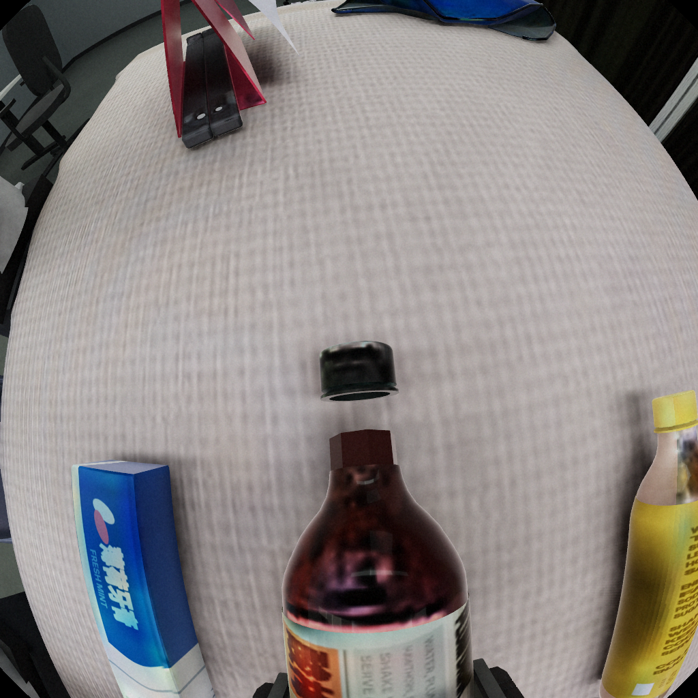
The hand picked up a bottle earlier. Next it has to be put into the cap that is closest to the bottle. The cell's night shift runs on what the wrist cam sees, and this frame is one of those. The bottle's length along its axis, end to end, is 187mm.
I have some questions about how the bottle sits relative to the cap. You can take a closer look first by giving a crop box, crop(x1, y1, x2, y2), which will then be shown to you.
crop(150, 300, 530, 680)
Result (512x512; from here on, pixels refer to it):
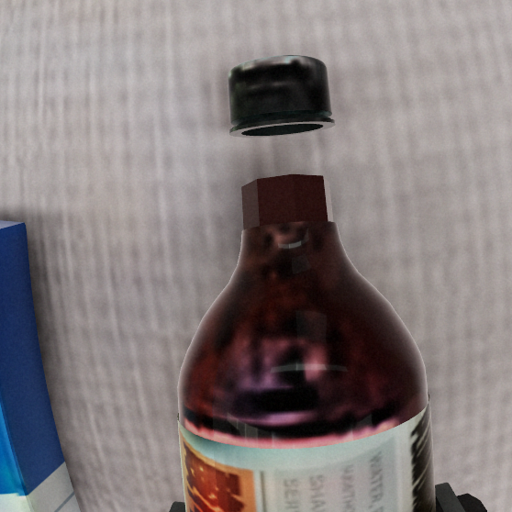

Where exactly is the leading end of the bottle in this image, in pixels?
[285, 184]

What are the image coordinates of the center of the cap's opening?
[282, 130]

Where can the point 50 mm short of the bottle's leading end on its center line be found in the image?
[300, 369]

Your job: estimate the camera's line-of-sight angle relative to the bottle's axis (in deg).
76.8°

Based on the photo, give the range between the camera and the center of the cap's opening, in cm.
12.3 cm

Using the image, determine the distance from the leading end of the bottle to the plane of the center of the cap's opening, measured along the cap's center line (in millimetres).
15 mm

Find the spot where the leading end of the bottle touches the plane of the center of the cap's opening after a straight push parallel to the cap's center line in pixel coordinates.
[280, 129]

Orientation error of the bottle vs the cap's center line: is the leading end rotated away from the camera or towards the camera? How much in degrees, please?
away, 13.6°

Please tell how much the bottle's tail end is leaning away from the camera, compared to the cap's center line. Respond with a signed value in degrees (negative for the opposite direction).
-13.6

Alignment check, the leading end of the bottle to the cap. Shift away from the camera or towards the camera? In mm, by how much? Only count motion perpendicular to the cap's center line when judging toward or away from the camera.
Unclear from this view: somewhere between 6 mm towards and 5 mm away. I'd look again from closer, or from another side.

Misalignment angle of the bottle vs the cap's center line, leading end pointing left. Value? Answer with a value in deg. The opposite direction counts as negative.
-0.4

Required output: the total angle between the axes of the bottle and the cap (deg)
13.6°
